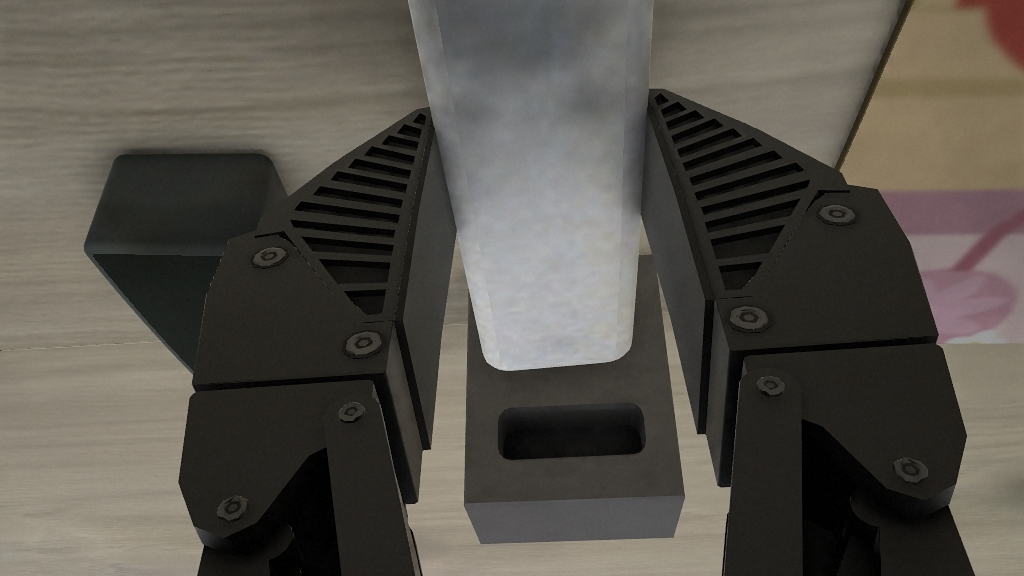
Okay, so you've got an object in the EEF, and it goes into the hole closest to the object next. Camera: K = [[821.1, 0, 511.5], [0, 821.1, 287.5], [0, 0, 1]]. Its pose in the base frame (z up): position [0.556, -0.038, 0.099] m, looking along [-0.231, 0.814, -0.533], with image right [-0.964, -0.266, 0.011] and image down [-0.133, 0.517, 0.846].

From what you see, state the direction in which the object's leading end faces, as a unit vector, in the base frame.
[-0.35, 0.94, 0.08]
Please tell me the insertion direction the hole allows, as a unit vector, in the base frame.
[-0.35, 0.94, 0.00]
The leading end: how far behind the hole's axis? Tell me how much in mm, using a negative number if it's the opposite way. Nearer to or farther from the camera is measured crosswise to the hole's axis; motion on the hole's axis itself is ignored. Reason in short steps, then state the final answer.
Leading end at (556, 351), hole at (570, 430)
Gap along the axis ≈ 20.8 mm
Pushed straight in, it lands at (559, 384)
Its miss has a component of 46.8 px away from the viewer
Scale that way ≈ 3.25 px/mm
Offset = 46.8 / 3.25 = 14.4 mm
So: 14.4
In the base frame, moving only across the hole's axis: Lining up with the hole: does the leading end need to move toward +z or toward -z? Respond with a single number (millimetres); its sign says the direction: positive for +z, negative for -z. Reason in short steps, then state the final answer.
Move to the right ≈ 2.2 mm, along [-0.94, -0.35, -0.03]
Move away from the viewer ≈ -14.4 mm, along [0.02, 0.01, -1.00]
z: 2.2 × -0.03 + -14.4 × -1.0 = 14.3 mm
So: 14.3
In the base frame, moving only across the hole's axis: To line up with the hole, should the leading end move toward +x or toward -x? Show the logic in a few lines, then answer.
Move to the right ≈ 2.2 mm, along [-0.94, -0.35, -0.03]
Move away from the viewer ≈ -14.4 mm, along [0.02, 0.01, -1.00]
x: 2.2 × -0.94 + -14.4 × 0.02 = -2.4 mm
So: -x
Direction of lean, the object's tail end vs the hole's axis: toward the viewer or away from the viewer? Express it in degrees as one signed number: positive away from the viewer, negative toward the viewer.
5
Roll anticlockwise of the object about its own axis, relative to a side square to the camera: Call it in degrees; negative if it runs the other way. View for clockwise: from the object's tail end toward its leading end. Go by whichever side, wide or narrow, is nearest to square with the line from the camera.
1
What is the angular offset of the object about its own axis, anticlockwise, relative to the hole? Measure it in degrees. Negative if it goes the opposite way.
2
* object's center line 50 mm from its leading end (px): (547, 229)
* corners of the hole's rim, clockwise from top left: (497, 408), (642, 401), (647, 454), (497, 460)
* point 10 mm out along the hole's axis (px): (569, 416)
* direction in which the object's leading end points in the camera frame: [0.08, 0.60, 0.80]
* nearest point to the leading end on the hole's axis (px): (568, 399)
